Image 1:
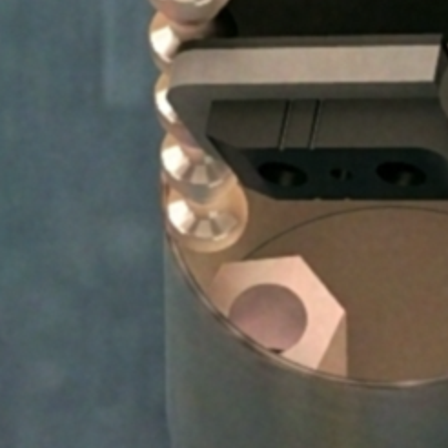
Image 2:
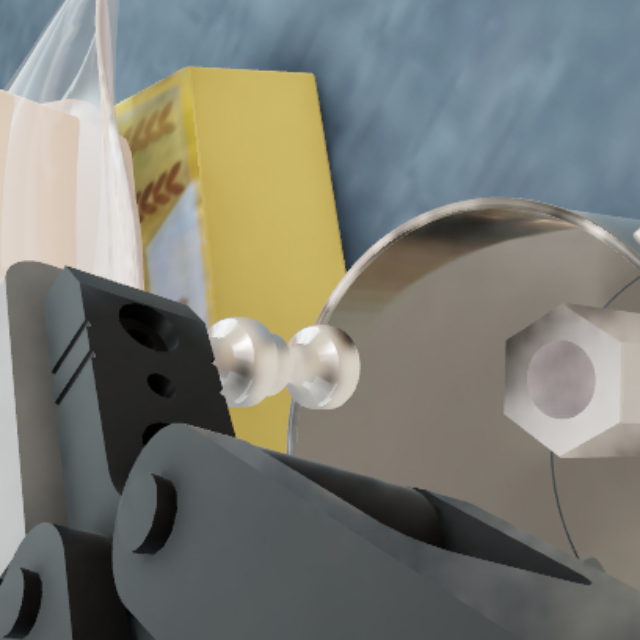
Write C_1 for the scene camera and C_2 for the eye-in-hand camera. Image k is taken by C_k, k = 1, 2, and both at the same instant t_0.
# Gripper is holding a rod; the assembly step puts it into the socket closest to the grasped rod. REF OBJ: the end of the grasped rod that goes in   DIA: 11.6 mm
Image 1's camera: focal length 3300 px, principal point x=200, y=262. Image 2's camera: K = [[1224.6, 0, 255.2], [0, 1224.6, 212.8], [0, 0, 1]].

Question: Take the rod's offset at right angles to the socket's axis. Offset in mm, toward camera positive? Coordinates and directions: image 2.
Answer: -9 mm
